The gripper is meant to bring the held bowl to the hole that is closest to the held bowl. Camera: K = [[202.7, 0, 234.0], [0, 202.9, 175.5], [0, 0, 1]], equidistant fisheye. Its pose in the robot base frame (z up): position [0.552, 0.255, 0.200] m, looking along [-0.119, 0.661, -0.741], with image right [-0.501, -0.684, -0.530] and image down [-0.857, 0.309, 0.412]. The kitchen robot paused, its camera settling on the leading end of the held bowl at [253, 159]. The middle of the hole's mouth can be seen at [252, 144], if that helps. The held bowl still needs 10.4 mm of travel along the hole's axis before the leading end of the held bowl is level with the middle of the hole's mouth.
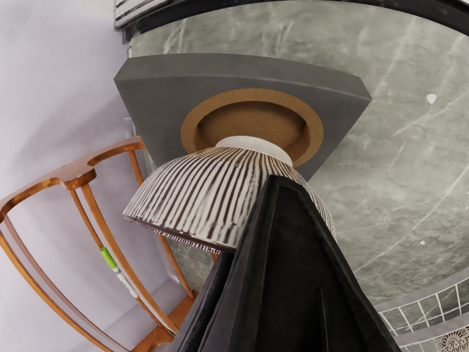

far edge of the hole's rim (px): [252, 172]
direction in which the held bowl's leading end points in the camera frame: [0.27, -0.88, 0.39]
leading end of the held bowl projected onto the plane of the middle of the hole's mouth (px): [252, 145]
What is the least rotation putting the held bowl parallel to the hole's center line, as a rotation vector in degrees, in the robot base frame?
[8, -8, 8]
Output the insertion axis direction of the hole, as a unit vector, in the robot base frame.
[0.70, 0.00, -0.72]
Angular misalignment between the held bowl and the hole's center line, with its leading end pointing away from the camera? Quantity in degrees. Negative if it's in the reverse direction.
-1
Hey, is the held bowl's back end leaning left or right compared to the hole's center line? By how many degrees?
left, 14°
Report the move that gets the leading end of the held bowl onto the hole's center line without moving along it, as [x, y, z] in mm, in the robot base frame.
[0.8, -0.4, 0.7]
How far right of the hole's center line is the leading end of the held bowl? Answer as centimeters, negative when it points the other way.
0.0
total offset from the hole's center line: 0.1 cm
